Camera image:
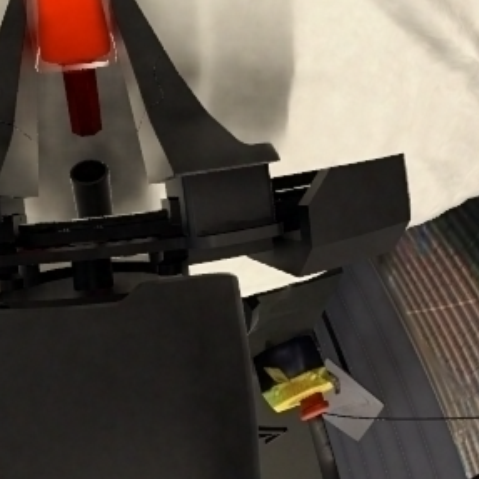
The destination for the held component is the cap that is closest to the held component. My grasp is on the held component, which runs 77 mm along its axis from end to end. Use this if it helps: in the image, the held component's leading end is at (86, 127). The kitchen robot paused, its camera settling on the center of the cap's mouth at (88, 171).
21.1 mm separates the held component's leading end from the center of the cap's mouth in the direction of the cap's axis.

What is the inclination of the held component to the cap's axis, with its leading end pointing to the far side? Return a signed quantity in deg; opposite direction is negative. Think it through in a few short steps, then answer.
If it were straight, the held component would be seen about 56° from end-on
It's seen about 56° from end-on
Its tail end leans 56 - 56 = 0°
=> 0
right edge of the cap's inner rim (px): (105, 168)
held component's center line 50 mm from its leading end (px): (69, 6)
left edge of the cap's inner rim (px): (72, 173)
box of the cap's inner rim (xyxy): [72, 160, 105, 182]
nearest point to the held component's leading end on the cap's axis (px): (82, 130)
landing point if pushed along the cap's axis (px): (92, 167)
